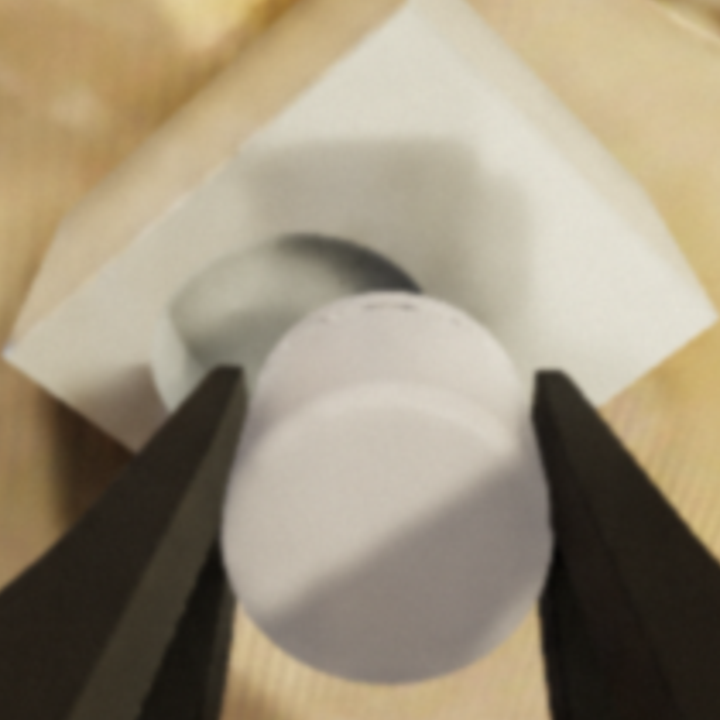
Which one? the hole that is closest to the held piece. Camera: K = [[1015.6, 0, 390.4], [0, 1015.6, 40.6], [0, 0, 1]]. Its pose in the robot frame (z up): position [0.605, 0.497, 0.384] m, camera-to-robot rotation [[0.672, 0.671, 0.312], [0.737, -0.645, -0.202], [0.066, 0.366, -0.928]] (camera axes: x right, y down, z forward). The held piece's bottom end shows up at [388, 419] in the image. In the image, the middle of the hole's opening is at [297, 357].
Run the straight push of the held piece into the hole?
No. Tilt the held piece's tail end 4° right and 12° away from the camera, pivoting on its leading end. Move the held piece 10.4 mm left. Then slide it straight in.
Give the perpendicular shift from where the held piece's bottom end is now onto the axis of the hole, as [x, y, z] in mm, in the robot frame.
[-6.7, -8.0, 0.0]
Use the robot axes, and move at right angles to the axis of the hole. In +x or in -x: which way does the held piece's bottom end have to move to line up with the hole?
-x
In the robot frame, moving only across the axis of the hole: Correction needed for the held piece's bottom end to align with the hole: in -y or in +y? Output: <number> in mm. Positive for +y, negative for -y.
-8.0
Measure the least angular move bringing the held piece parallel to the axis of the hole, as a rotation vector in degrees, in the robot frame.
[5, 11, 0]
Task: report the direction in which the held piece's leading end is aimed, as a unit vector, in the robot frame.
[0.20, -0.09, -0.98]
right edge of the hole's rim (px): [441, 350]
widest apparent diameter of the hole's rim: 290 px
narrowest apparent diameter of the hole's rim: 235 px
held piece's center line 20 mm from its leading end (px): [387, 535]
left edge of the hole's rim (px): [151, 364]
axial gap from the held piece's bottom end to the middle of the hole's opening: 11.9 mm
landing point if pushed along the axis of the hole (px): [382, 350]
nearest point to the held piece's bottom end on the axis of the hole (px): [295, 427]
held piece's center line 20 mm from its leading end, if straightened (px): [402, 571]
